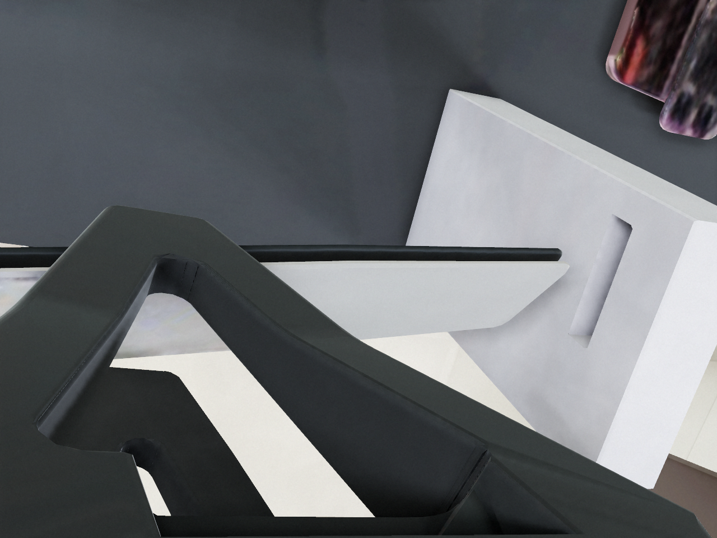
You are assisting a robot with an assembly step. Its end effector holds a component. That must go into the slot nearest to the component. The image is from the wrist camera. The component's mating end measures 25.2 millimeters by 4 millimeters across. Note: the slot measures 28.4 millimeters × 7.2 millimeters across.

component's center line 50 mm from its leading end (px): (332, 298)
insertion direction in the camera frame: [0.91, 0.09, 0.40]
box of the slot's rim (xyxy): [567, 213, 633, 350]
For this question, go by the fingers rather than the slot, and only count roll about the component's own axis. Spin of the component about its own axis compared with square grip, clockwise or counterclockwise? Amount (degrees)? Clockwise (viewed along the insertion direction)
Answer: clockwise, 21°
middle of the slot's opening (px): (599, 282)
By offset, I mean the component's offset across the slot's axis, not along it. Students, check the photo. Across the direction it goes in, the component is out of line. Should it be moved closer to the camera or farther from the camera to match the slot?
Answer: Closer
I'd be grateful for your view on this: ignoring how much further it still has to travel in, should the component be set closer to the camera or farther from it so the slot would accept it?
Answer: closer
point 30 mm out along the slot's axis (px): (477, 270)
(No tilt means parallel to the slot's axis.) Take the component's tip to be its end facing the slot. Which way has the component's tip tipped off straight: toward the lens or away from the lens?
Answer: Away from the lens, by 13°.
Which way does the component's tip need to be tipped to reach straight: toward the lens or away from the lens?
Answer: Toward the lens, by 13°.
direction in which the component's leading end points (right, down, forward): [0.81, -0.01, 0.59]
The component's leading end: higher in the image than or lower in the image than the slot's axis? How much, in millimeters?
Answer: lower, 3 mm
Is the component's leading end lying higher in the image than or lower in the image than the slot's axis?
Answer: lower
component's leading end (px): (533, 291)
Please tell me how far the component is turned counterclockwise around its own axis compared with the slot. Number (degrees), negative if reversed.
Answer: -33
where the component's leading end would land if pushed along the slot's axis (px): (592, 296)
